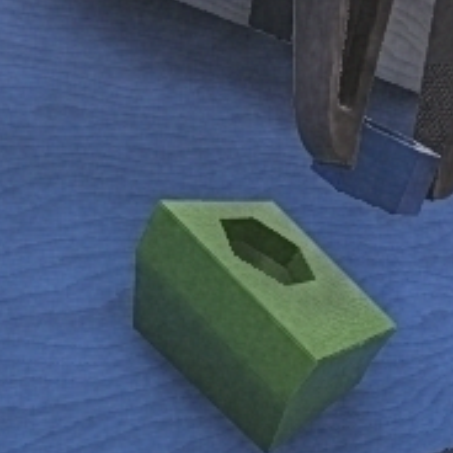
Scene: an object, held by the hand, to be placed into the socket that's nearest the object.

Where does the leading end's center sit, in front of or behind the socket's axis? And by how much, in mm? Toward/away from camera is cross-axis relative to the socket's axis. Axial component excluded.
12.5 mm in front
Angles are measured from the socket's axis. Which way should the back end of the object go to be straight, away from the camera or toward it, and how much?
Toward the camera, 8 degrees.
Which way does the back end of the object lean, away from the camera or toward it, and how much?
Away from the camera, 8 degrees.
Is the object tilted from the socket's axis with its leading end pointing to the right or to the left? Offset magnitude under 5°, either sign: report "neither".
Right
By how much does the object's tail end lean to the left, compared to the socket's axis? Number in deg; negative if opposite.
+13
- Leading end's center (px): (365, 193)
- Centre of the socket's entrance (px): (269, 250)
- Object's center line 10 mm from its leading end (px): (384, 142)
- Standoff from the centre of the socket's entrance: 28.5 mm
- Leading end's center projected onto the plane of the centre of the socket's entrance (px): (295, 297)
